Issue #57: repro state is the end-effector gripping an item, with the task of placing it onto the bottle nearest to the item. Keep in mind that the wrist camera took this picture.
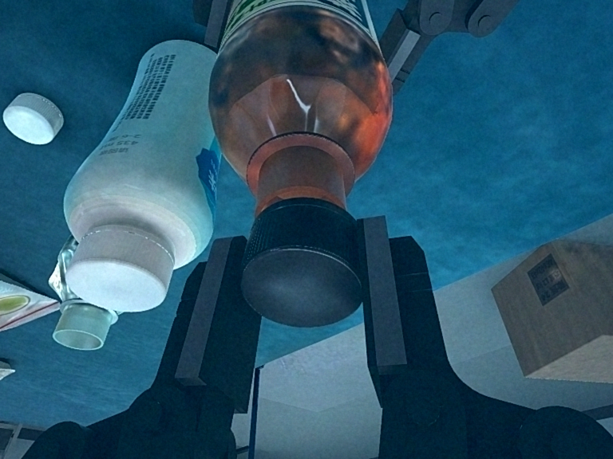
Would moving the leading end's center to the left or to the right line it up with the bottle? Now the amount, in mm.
Left, 1.4 mm

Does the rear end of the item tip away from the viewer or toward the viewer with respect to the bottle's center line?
Toward

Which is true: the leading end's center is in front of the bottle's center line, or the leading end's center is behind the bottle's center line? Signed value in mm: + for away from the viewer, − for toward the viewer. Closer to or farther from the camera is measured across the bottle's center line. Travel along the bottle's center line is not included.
2.1

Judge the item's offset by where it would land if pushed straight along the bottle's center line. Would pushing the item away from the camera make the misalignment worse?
Yes

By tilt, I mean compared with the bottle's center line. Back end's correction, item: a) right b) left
a

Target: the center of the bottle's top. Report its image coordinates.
(301, 220)

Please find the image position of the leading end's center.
(306, 242)

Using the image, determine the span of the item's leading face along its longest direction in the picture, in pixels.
114 px

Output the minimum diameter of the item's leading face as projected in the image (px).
82 px

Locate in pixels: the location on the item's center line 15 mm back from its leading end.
(301, 285)

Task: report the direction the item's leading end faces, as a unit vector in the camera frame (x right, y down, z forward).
[0.07, -0.66, 0.75]

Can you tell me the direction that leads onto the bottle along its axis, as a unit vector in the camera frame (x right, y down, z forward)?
[-0.01, -0.75, 0.66]

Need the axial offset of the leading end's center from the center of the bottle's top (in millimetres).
5.8 mm

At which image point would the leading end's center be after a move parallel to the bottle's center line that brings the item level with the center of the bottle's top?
(306, 225)
